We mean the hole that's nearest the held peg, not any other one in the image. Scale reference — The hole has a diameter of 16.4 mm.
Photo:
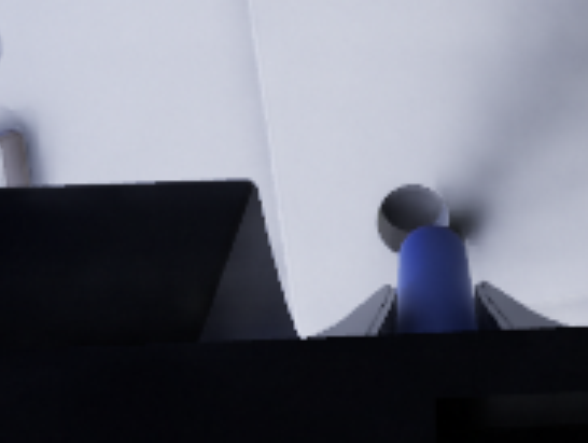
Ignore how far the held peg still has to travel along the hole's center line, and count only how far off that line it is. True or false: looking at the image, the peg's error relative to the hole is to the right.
True

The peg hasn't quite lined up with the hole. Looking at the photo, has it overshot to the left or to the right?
It has overshot to the right.

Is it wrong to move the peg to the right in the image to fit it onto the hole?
Yes

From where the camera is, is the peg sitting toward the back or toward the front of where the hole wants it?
back

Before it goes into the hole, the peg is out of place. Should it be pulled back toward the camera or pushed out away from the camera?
Pulled back
